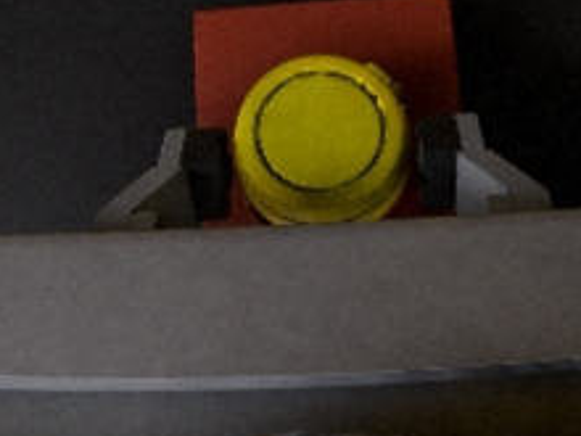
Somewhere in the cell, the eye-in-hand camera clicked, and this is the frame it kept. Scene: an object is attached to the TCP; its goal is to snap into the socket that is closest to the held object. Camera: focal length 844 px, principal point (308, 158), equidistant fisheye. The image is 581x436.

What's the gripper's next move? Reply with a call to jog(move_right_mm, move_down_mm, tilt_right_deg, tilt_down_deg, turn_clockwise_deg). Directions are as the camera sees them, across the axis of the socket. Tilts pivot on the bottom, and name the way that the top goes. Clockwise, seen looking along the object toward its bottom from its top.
jog(-2.1, -0.1, 1, 11, 0)
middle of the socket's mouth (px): (320, 158)
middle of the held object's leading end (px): (326, 152)
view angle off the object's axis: 20°
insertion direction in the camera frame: [0.06, 0.15, 0.99]
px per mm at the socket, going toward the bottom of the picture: 3.7
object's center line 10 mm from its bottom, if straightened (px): (325, 146)
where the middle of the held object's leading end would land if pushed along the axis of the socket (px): (328, 159)
